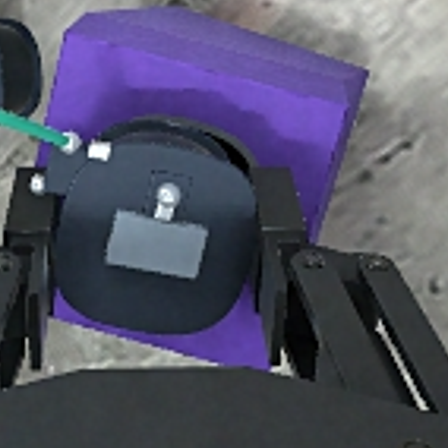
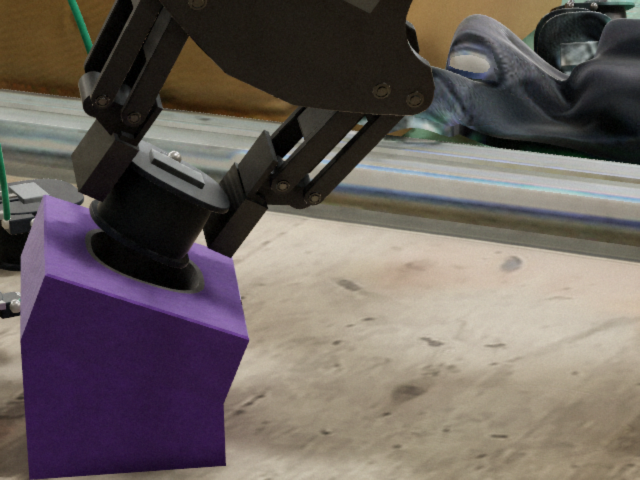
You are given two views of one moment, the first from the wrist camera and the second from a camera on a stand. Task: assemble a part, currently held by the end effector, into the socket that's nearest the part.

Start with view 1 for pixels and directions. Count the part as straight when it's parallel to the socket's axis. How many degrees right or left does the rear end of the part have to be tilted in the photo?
9° left.
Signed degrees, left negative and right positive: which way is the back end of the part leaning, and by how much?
+9°
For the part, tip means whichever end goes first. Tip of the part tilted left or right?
Left
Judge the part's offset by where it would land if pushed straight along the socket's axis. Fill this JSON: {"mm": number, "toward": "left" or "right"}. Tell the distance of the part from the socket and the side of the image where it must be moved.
{"mm": 4, "toward": "right"}
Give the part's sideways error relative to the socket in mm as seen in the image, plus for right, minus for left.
-4 mm
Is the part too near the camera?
Yes
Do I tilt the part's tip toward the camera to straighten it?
Yes.
